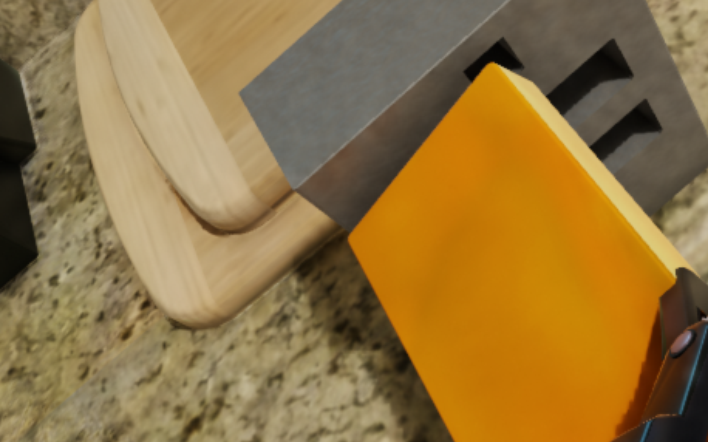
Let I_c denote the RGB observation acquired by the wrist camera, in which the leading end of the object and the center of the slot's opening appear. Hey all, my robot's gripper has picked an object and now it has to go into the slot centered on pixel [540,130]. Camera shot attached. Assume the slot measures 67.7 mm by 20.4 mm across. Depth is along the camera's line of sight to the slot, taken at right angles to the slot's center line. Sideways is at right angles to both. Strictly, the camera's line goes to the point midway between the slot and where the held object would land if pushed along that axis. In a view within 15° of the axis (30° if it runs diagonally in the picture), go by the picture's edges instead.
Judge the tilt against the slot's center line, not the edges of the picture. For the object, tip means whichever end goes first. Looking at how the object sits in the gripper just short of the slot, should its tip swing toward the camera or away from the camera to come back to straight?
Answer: Its tip should swing 7° away from the camera.

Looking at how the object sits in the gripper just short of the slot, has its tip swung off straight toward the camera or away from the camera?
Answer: Its tip has swung 7° toward the camera.

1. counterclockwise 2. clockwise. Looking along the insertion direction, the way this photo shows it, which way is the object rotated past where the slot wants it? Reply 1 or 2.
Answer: 1

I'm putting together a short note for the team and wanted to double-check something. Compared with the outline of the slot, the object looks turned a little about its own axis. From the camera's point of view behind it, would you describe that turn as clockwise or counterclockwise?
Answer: Counterclockwise

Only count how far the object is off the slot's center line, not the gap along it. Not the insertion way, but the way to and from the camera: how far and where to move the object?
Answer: 28.3 mm farther from the camera

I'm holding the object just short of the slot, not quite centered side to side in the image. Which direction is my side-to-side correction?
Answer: Rightward.

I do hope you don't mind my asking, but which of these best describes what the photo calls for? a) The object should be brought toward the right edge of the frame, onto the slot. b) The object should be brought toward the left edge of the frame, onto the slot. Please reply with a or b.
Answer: a

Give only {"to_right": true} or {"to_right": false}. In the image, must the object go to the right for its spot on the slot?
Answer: {"to_right": true}
